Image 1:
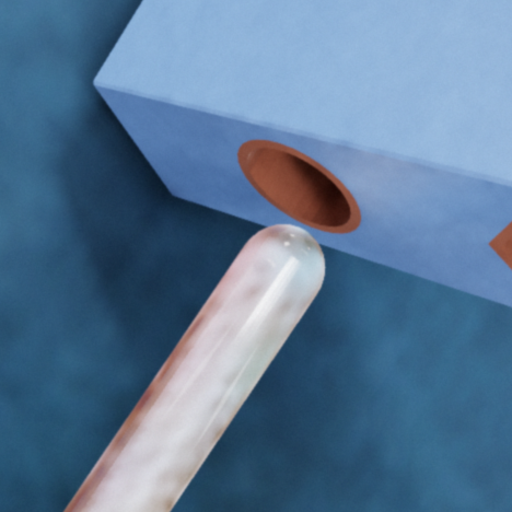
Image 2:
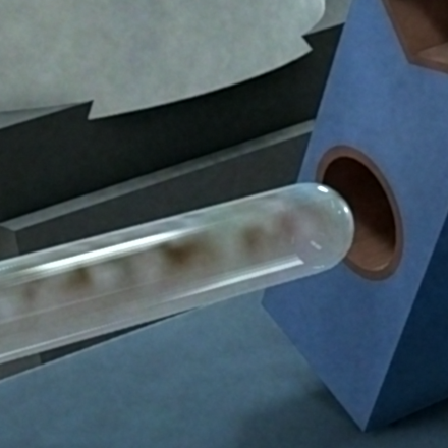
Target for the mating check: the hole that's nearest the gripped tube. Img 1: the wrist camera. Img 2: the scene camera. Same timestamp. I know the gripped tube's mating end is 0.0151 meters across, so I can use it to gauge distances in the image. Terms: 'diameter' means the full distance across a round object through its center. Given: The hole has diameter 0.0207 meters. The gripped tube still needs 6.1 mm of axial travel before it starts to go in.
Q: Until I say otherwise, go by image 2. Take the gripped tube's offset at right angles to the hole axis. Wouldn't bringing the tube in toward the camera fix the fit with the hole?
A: No

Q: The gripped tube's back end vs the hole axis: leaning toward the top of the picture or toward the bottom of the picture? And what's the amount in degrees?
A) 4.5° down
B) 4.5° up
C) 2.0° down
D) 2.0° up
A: B

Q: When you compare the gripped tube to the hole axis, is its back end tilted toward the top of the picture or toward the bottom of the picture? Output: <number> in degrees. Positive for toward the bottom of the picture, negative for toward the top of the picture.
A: -4.5

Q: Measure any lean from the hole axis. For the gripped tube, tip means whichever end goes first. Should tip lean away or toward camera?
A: away
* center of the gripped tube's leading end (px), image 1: [304, 235]
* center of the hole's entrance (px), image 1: [298, 188]
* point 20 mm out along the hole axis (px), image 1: [235, 287]
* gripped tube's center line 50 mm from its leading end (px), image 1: [143, 472]
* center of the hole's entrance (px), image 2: [358, 213]
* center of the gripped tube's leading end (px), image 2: [345, 218]
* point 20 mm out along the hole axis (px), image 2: [264, 248]
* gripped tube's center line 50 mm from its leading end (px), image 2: [84, 289]
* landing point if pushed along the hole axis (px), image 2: [373, 207]
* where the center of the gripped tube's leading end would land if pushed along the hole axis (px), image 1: [323, 205]

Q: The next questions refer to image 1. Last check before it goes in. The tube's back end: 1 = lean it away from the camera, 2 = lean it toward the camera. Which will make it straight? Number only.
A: 1

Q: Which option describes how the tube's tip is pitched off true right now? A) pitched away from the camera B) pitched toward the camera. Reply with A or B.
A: A
